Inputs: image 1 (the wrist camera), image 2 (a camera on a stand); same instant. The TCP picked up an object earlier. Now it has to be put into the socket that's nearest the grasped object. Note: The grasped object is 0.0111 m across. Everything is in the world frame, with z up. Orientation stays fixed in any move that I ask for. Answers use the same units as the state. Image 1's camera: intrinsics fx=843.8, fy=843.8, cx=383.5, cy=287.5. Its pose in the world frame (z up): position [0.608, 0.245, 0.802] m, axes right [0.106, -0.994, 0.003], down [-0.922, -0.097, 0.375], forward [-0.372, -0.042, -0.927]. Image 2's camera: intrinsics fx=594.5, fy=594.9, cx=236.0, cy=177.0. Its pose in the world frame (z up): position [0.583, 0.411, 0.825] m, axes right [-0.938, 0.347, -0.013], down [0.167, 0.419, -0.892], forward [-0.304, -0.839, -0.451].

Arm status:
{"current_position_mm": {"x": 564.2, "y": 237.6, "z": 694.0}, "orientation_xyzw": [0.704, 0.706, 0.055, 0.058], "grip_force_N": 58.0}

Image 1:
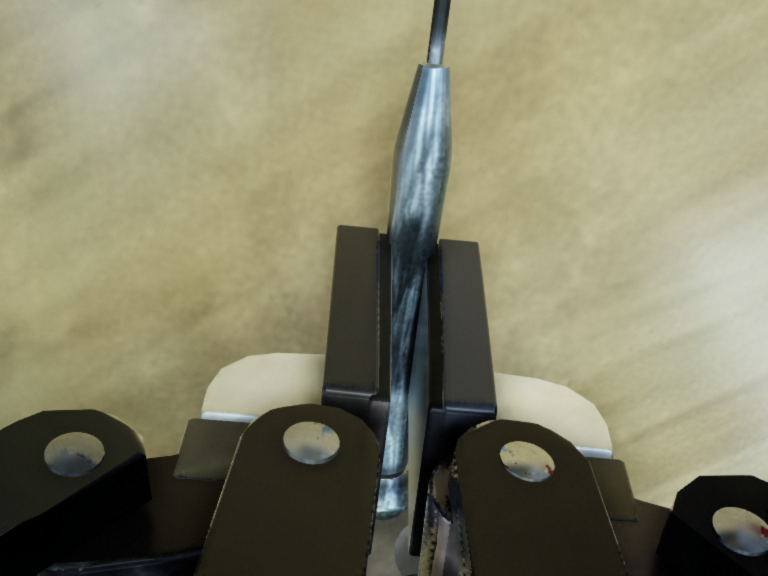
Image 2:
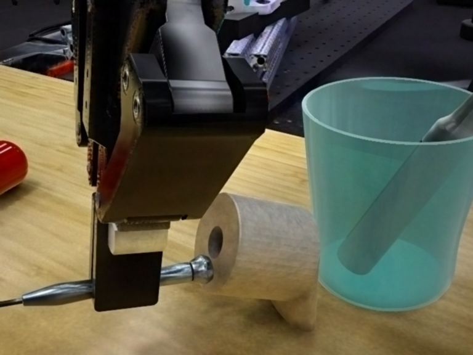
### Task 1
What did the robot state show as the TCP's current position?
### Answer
{"x": 564.2, "y": 237.6, "z": 694.0}
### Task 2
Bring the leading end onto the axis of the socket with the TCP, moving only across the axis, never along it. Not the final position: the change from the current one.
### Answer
{"x": -2.2, "y": -9.3, "z": 5.6}
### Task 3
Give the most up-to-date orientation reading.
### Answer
[0.704, 0.706, 0.055, 0.058]
